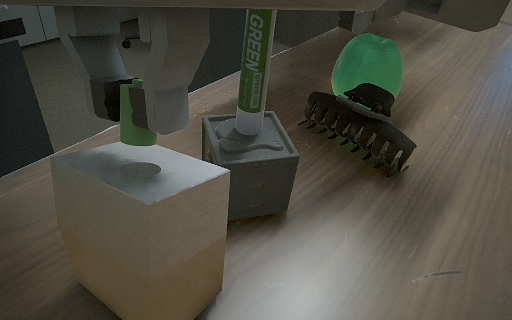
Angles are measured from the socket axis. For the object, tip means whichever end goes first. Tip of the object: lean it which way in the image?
Right

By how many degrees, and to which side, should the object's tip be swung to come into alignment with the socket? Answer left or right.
5 degrees, right

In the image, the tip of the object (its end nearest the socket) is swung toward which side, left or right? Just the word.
left

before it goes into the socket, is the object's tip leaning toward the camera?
yes

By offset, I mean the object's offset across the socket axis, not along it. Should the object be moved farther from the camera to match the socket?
No

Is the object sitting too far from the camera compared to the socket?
Yes

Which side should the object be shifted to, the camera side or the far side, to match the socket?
The camera side, 6.4 mm.
